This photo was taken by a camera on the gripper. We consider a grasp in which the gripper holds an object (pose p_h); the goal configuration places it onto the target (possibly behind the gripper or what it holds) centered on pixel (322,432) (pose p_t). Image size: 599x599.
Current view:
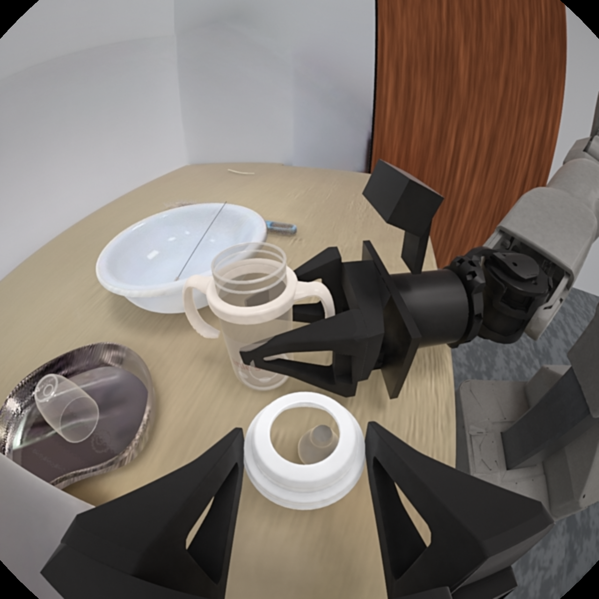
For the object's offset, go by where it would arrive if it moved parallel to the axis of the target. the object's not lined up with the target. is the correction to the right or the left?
to the right

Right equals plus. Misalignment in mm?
-7.1 mm

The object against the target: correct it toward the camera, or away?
away

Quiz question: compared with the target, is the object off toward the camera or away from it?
Toward it

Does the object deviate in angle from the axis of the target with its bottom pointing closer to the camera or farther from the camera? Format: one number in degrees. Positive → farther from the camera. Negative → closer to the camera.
-1

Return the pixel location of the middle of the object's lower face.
(304, 452)

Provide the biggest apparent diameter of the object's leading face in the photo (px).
120 px

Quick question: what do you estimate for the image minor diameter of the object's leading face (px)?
108 px

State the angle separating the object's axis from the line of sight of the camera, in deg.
19 deg

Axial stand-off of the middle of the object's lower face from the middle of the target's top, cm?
1.61 cm

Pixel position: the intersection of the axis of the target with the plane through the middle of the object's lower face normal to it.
(325, 419)

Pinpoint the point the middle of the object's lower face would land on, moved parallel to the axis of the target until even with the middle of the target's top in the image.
(303, 462)

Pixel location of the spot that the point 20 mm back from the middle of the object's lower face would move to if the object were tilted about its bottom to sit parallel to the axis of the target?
(305, 436)
